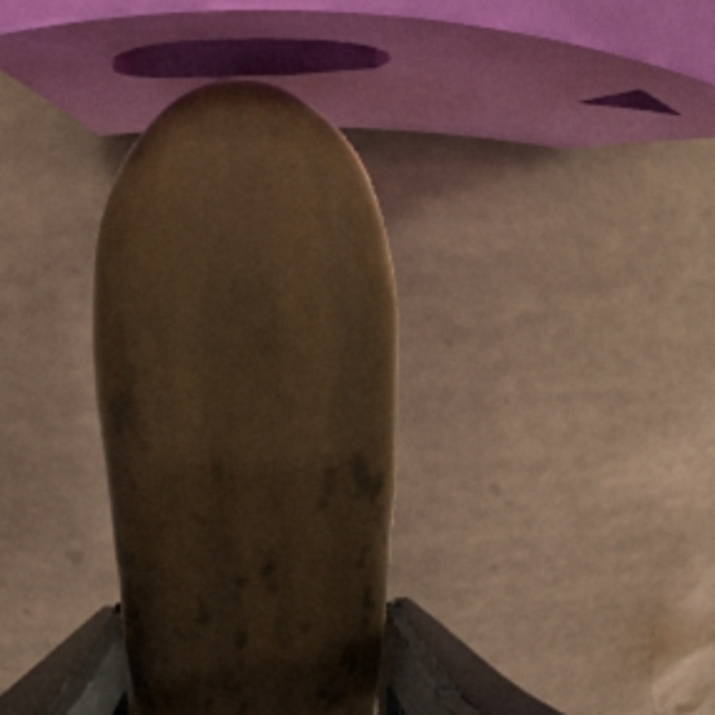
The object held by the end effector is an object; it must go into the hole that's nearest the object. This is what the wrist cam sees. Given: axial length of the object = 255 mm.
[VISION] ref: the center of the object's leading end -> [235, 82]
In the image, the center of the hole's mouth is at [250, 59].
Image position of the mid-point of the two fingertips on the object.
[257, 634]
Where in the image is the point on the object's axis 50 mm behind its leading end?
[250, 472]
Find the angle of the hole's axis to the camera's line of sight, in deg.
76°
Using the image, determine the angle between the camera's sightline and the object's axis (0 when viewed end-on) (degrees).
75°
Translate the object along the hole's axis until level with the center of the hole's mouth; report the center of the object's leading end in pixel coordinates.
[234, 63]
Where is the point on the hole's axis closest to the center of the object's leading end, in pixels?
[251, 78]
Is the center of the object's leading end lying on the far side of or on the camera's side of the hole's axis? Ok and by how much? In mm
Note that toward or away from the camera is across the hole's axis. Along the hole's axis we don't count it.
far side, 1.8 mm
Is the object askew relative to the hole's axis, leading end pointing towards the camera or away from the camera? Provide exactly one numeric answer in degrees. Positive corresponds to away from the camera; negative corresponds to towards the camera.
3
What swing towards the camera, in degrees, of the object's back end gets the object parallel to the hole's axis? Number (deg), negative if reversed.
-3
